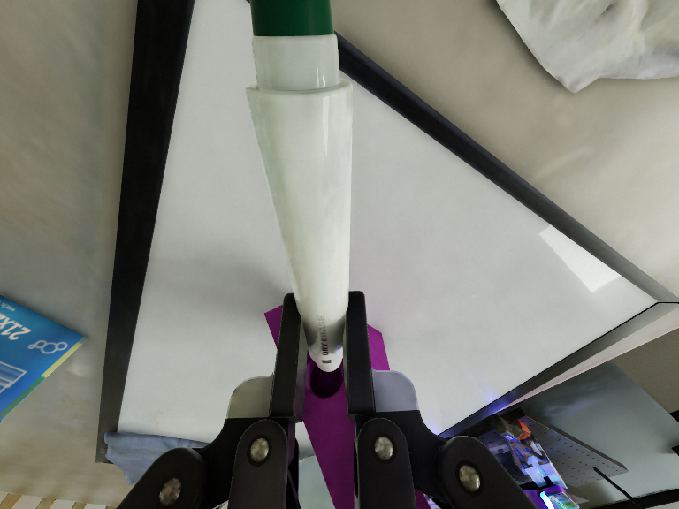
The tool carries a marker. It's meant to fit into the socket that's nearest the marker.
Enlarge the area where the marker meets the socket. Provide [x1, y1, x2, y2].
[260, 280, 420, 440]
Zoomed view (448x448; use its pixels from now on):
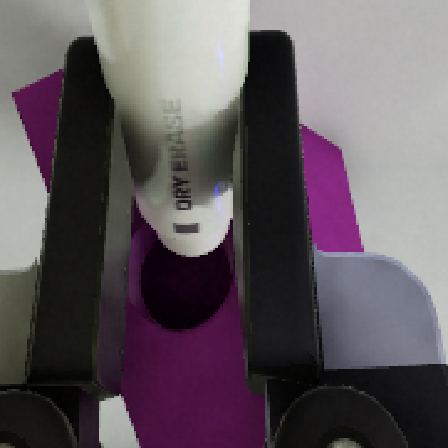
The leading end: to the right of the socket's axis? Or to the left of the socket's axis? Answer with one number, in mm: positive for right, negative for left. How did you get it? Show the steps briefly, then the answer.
Leading end at [192, 219], socket at [178, 266]
Gap along the axis ≈ 1.6 mm
Pushed straight in, it lands at [193, 220]
Its miss has a component of 13.3 px right
Scale that way ≈ 5.65 px/mm
Offset = 13.3 / 5.65 = 2.4 mm
=> 2.4
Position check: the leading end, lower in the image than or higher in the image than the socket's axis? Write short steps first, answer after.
Leading end at [192, 219], socket at [178, 266]
Gap along the axis ≈ 1.6 mm
Pushed straight in, it lands at [193, 220]
Its miss has a component of 45.4 px toward the top of the picture
Scale that way ≈ 6.22 px/mm
Offset = 45.4 / 6.22 = 7.3 mm
=> Higher
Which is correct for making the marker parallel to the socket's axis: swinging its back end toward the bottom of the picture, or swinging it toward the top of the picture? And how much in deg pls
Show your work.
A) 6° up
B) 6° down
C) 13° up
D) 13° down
Leading end at [192, 219]
50 mm back along its center line: [175, 58]
If it were straight, that would be at [175, 150]
The difference has a component of 95.6 px toward the top of the picture
At about 8.29 px/mm, that's 95.6 / 8.29 = 11.5 mm
Its back end leans asin(11.5 / 50) = 13° that way, so its leading end points toward the bottom of the picture
=> D
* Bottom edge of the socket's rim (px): [176, 330]
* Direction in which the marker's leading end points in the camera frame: [0.01, 0.71, 0.70]
